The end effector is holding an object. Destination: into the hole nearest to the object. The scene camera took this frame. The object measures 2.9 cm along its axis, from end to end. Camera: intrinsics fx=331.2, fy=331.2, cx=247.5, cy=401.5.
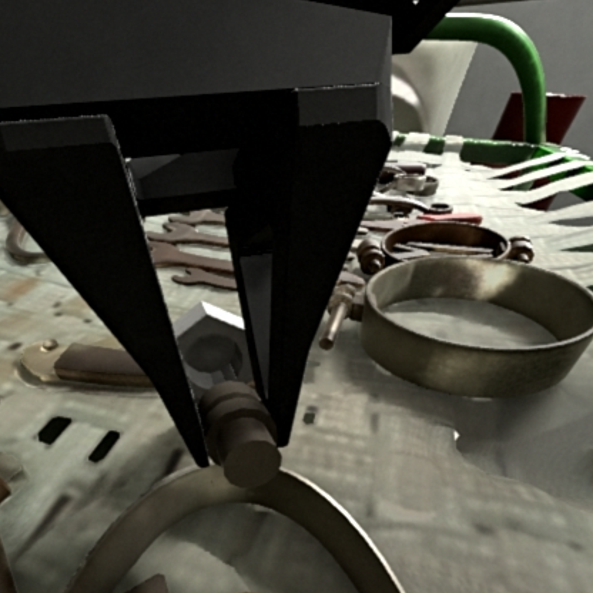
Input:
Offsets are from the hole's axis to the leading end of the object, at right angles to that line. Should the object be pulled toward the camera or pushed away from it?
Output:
pulled
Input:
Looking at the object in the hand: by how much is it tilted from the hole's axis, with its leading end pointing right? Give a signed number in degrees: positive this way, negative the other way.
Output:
-1.1
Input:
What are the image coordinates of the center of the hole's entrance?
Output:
(213, 362)
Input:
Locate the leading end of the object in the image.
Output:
(229, 410)
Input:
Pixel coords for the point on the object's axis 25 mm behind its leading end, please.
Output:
(247, 456)
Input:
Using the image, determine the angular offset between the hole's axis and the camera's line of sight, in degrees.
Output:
22.9 deg
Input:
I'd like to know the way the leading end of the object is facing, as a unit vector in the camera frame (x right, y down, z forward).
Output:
[-0.25, -0.47, 0.85]
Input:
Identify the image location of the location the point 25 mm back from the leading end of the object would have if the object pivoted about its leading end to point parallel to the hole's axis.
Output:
(245, 455)
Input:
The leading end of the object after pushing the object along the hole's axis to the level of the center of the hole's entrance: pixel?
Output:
(215, 371)
